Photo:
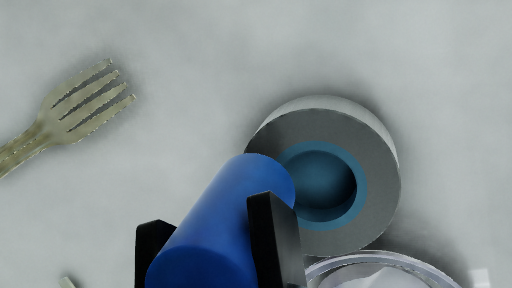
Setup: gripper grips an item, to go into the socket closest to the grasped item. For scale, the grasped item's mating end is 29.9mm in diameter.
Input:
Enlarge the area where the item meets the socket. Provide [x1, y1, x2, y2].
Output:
[140, 18, 410, 288]
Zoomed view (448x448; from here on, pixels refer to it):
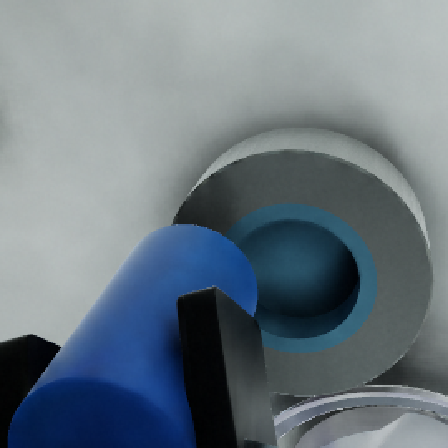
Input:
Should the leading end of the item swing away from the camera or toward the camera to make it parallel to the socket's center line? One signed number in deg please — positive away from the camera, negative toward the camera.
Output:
1
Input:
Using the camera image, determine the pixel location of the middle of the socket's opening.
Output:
(292, 280)
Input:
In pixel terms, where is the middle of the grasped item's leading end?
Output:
(190, 287)
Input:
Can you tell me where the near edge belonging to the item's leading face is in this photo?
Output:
(210, 228)
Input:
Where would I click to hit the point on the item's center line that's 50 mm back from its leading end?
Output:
(117, 426)
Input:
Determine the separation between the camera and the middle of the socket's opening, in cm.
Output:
17.9 cm
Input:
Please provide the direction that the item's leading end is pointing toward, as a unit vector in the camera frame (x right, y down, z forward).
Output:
[0.22, -0.34, 0.91]
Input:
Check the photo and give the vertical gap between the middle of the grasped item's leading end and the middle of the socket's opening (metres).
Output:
0.0160 m
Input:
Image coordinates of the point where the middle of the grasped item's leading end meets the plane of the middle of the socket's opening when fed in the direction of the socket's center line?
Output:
(205, 258)
